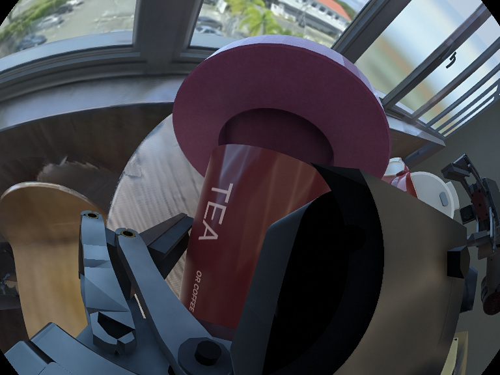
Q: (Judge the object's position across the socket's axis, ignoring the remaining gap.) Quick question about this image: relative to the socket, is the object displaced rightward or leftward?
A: It's displaced rightward.
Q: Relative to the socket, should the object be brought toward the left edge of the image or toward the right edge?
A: It should be brought toward the left edge.
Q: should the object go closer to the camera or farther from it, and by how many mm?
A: farther from the camera, 5.7 mm
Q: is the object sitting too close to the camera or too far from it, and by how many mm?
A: too close to the camera, 5.7 mm
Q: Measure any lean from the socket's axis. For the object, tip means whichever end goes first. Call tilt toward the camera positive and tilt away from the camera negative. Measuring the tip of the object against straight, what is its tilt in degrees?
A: +21.5°
